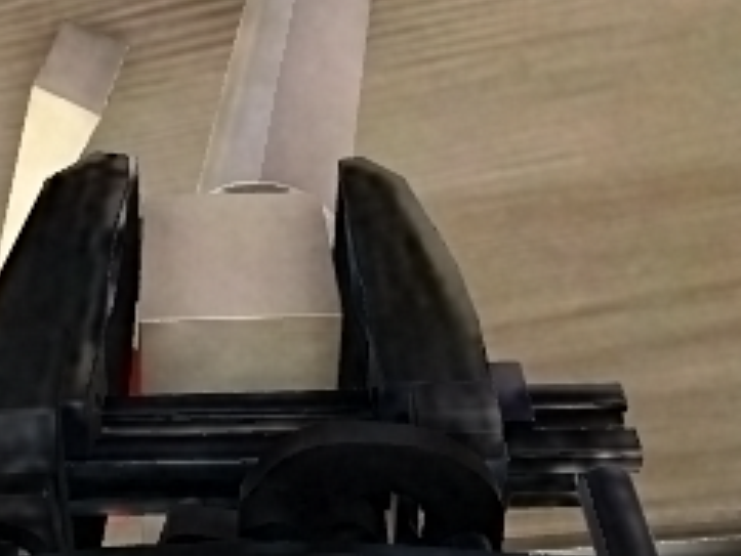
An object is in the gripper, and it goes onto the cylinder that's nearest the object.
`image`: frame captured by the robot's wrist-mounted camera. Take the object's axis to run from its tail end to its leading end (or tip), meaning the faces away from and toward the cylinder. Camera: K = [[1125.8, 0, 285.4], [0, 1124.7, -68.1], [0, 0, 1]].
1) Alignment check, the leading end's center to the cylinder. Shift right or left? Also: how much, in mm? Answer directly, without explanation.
right, 2.8 mm

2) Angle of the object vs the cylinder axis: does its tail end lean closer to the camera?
yes

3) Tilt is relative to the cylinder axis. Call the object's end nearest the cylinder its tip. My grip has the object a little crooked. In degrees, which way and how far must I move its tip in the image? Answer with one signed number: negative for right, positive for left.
-11°

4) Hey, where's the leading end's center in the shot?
[228, 341]

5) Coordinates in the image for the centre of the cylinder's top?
[264, 239]

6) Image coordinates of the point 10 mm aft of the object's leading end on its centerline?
[230, 385]

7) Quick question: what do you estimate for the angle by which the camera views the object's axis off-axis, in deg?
43°

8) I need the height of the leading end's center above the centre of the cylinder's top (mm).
23.3 mm

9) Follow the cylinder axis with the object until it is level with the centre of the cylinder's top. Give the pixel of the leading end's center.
[249, 237]

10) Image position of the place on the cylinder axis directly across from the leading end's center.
[244, 344]
